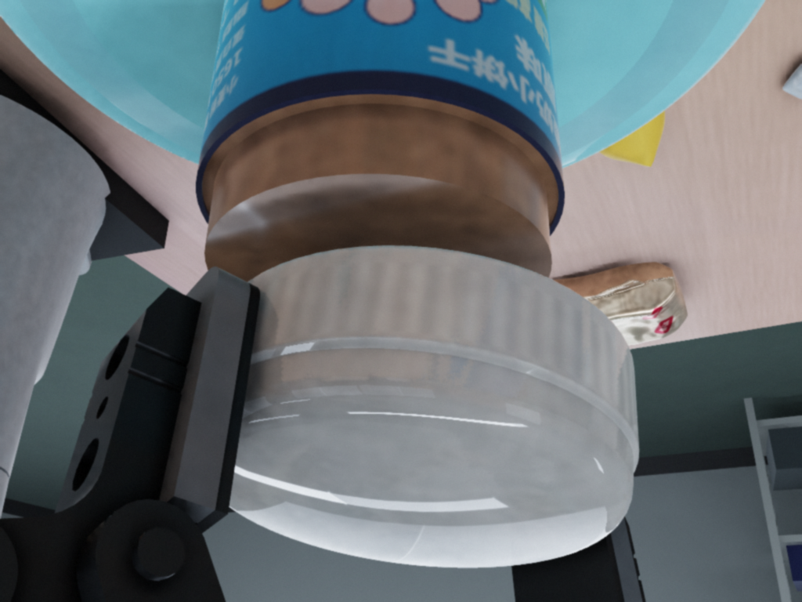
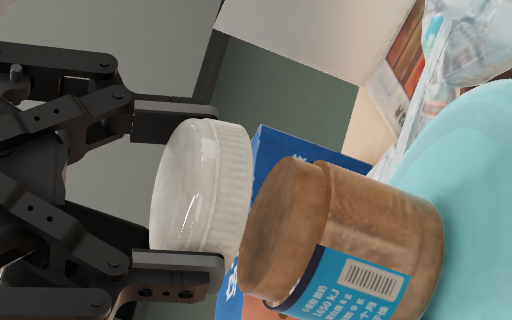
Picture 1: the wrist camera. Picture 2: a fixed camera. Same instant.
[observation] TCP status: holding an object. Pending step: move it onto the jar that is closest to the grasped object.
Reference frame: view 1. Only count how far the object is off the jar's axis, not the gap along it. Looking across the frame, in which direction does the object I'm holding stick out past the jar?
To the right.
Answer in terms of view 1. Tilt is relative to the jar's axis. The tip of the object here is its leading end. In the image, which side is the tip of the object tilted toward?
Right
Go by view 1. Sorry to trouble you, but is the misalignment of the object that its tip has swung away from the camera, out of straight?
Yes
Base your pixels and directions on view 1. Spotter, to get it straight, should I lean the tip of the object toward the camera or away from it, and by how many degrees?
Toward the camera, 7.6°
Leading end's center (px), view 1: (421, 371)
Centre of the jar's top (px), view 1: (378, 274)
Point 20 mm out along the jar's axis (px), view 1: (375, 377)
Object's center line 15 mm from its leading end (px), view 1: (412, 452)
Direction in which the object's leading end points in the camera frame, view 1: [0.11, -0.82, 0.56]
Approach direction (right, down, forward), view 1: [0.02, -0.90, 0.44]
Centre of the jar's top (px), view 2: (266, 223)
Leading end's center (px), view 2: (224, 204)
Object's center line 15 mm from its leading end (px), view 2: (191, 198)
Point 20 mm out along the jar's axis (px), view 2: (223, 209)
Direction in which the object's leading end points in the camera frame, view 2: [0.93, 0.18, 0.32]
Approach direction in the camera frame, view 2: [0.91, 0.33, 0.26]
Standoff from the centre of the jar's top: 18.5 mm
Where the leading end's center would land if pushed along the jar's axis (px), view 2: (262, 218)
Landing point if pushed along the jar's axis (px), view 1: (421, 275)
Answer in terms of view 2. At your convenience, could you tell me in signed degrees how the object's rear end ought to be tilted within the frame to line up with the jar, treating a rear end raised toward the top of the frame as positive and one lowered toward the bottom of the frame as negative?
+8.7°
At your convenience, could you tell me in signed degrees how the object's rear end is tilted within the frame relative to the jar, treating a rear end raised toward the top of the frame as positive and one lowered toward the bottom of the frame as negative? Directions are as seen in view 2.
-8.7°
